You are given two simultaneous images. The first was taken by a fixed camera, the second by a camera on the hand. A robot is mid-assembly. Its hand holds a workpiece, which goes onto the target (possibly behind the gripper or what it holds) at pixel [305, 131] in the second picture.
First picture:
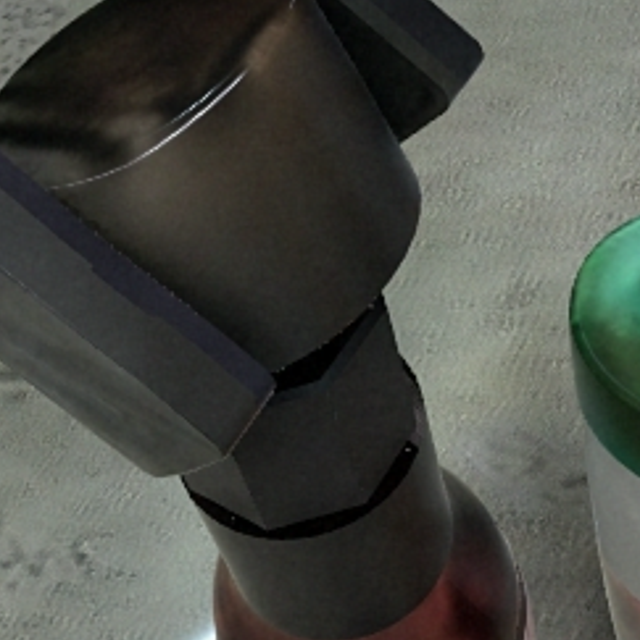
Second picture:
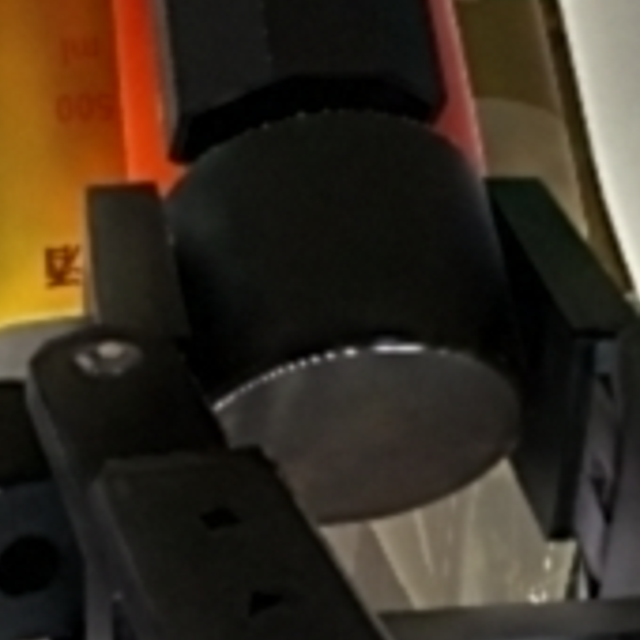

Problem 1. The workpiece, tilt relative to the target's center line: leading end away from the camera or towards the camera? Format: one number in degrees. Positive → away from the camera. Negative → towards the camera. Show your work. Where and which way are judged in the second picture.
If it were straight, the workpiece would be seen about 70° from end-on
It's seen about 52° from end-on
Its back end leans 70 - 52 = 18° towards the camera, so its leading end points away from the camera
So: 18
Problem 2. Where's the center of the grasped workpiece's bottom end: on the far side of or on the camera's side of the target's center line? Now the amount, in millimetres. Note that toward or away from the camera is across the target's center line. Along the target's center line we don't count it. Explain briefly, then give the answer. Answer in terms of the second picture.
The second picture: leading end at (318, 225), target at (305, 131)
The first picture: leading end at (264, 256), target at (251, 304)
Let g be the gap along the axis, d the offset away from the second picture's camera, and s the offset to the right in the second picture
s ≈ -0.1 mm
In the second picture it looks 9.4 mm out along the axis: 0.92 g + 0.39 d = 9.4
In the first picture it looks 2.9 mm across the axis (right is positive): 0.78 d + 0.63 s = 2.9
Solving: g = 8.6 mm, d = 3.8 mm
So: Far side, 3.8 mm
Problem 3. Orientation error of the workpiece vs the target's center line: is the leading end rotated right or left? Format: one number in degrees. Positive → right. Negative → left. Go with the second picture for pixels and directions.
-2
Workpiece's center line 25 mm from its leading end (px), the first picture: (127, 60)
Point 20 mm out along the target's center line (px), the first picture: (200, 171)
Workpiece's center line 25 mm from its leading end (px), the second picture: (356, 439)
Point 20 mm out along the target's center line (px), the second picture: (331, 323)
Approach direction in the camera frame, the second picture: [-0.08, -0.94, 0.33]
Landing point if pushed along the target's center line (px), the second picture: (306, 146)
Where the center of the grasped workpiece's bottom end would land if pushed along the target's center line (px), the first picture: (283, 310)
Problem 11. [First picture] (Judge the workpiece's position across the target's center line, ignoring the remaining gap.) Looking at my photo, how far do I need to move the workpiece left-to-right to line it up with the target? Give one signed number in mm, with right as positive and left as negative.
-3.0 mm
